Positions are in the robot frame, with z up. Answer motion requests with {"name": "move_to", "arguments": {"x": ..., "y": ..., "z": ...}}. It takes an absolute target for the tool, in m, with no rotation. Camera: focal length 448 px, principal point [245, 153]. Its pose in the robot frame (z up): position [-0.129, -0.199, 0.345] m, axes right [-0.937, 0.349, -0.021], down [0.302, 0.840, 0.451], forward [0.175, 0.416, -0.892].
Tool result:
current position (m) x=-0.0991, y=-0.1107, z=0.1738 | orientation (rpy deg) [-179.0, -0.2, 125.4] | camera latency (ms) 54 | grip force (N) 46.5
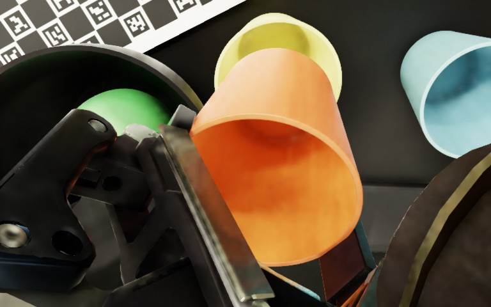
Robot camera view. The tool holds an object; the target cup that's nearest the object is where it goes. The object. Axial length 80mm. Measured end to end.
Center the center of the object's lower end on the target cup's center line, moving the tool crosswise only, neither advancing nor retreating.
{"name": "move_to", "arguments": {"x": -0.0994, "y": -0.1057, "z": 0.1738}}
